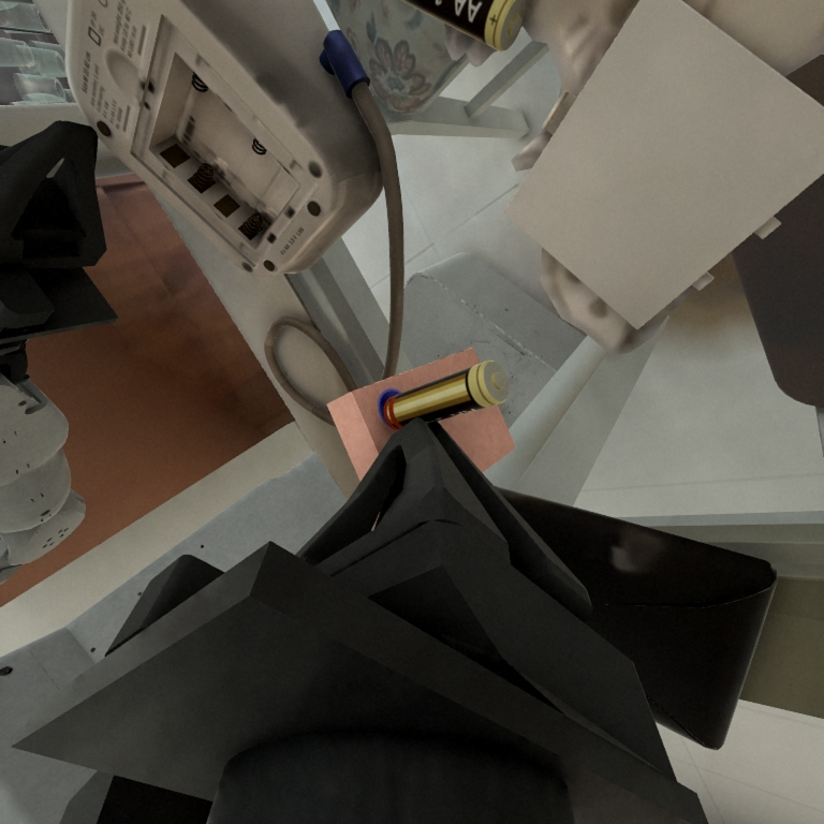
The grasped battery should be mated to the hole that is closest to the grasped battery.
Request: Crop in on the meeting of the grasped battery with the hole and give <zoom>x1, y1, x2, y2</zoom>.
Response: <zoom>360, 300, 550, 490</zoom>
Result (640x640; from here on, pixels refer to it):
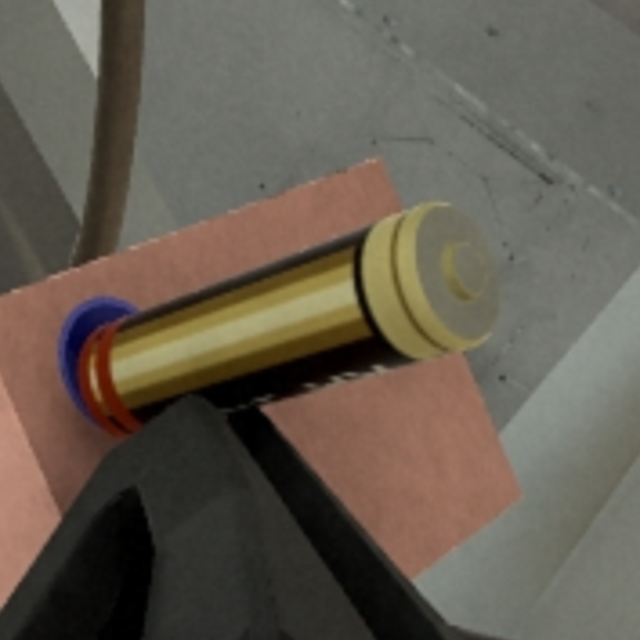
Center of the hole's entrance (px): (116, 365)
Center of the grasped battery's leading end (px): (120, 383)
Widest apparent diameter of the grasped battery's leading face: 120 px
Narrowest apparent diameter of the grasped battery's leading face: 88 px
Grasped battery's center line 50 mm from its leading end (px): (469, 268)
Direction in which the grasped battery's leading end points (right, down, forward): [-0.67, 0.22, 0.71]
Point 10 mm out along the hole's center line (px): (169, 343)
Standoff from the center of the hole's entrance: 3.2 mm
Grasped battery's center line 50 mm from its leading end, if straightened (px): (453, 252)
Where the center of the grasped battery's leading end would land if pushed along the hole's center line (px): (104, 389)

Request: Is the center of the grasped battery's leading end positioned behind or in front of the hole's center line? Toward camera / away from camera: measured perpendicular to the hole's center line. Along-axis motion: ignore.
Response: In front

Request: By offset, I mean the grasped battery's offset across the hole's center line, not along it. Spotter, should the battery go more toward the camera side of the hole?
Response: No

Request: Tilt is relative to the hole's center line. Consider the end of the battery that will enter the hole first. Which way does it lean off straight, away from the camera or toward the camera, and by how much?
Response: Toward the camera, 1.9°

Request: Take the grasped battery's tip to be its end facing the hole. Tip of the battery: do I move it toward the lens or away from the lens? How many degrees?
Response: Away from the lens, 1.9°

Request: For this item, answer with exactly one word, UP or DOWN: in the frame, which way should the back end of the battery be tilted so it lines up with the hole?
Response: UP

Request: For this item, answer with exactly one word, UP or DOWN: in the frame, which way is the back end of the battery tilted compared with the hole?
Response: DOWN
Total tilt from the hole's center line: 2.9°
